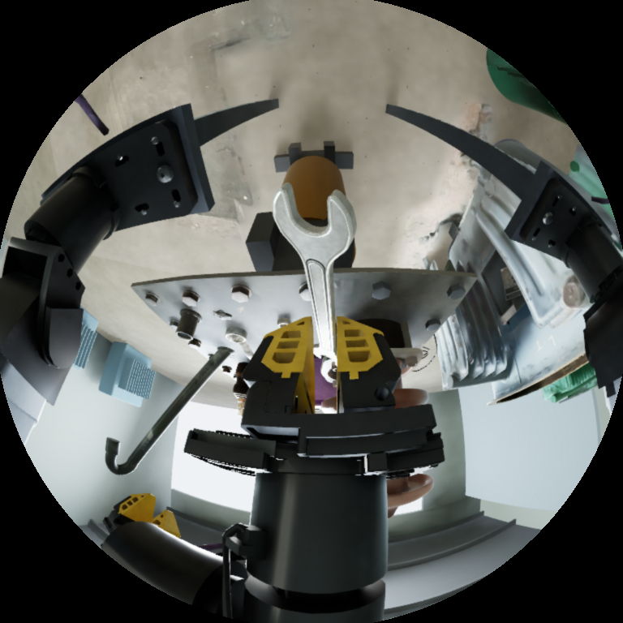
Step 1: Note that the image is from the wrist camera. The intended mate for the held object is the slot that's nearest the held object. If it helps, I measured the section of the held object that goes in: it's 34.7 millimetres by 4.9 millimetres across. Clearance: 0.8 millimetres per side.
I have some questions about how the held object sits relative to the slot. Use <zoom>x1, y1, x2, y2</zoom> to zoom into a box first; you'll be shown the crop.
<zoom>250, 250, 440, 440</zoom>
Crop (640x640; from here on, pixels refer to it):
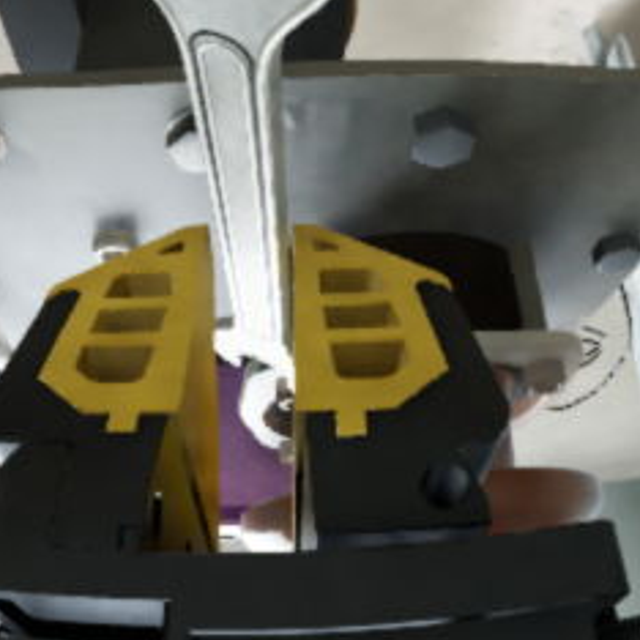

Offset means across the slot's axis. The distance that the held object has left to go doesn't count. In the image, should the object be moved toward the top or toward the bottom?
Bottom

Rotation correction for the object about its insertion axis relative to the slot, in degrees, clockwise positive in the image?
-27

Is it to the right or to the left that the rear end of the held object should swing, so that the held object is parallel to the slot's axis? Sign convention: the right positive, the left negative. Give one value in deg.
+2

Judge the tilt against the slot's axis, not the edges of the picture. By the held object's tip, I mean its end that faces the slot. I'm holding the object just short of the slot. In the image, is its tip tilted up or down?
Up

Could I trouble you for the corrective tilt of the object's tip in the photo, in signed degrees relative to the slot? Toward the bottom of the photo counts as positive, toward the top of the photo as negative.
+3°

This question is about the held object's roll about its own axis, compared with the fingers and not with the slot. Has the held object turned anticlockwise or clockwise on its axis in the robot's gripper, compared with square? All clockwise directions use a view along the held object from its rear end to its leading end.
clockwise

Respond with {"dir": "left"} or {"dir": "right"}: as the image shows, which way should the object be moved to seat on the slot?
{"dir": "left"}

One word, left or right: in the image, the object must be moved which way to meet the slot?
left
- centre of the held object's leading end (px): [267, 372]
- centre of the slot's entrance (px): [252, 512]
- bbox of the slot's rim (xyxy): [213, 505, 291, 519]
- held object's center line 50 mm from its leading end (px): [260, 311]

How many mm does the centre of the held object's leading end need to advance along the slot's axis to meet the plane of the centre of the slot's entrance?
Hard to tell from nearly end-on: about 129 to 166 mm. A look from the side would help.
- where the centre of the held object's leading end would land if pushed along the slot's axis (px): [268, 473]
